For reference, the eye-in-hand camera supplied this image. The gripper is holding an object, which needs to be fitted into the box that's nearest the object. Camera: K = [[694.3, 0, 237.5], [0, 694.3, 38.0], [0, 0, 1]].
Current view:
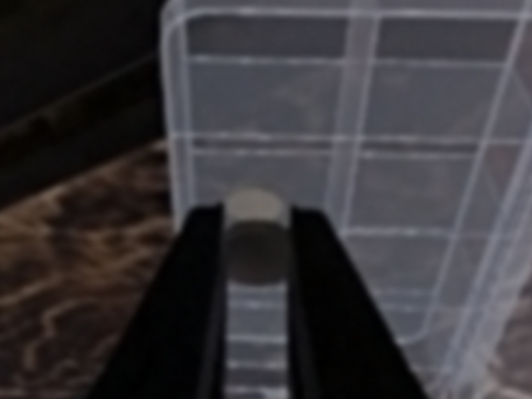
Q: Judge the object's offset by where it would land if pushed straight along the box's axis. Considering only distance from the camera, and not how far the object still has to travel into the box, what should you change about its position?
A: Move it farther from the camera

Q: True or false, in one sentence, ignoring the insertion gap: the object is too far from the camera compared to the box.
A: False, it is not too far from the camera.
